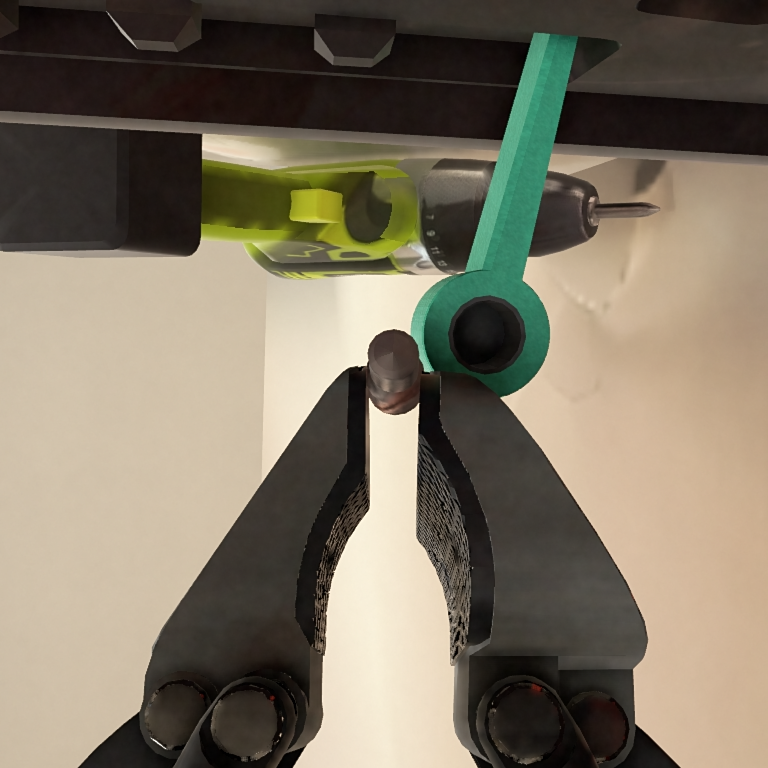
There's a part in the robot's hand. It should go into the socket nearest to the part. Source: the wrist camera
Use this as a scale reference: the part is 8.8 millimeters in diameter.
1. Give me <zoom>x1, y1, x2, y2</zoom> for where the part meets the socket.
<zoom>170, 130, 640, 600</zoom>
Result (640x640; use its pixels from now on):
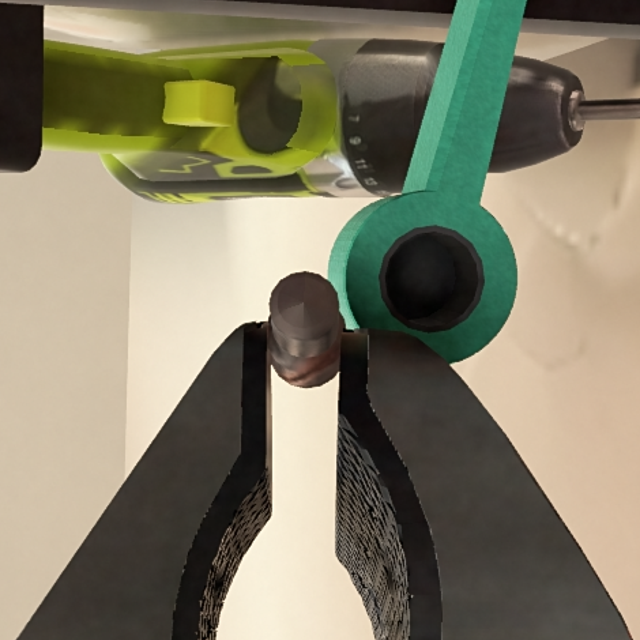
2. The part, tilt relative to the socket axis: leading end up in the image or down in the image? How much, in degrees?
20° down
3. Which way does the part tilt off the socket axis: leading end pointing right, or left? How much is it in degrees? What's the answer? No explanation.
7° right
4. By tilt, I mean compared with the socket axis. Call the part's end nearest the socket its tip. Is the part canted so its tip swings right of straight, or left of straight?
Right
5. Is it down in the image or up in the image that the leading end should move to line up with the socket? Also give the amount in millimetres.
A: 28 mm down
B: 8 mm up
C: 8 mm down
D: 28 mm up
B
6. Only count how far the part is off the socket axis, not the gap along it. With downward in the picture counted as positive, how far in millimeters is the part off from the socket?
+8 mm
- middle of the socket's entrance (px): (431, 279)
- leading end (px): (307, 352)
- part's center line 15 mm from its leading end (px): (304, 317)
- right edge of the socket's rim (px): (478, 279)
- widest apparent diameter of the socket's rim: 95 px
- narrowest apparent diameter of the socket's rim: 92 px
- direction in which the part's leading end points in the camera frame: [0.03, 0.25, 0.97]
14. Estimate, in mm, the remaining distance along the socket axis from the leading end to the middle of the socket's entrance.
Hard to tell when looking along the axis: roughly 0 to 13 mm. A side view would help.
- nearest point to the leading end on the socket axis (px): (434, 279)
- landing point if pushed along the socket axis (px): (306, 351)
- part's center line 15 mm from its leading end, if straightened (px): (322, 366)
